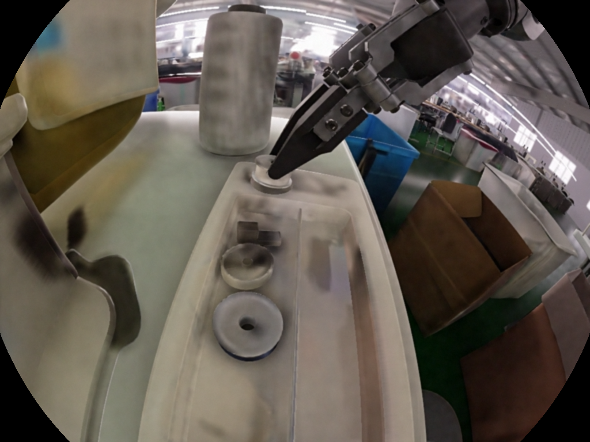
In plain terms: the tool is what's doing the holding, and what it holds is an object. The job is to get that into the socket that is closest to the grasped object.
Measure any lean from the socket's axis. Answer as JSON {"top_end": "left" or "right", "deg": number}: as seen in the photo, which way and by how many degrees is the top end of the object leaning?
{"top_end": "right", "deg": 6}
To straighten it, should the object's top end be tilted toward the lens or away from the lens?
Toward the lens, 6 degrees.
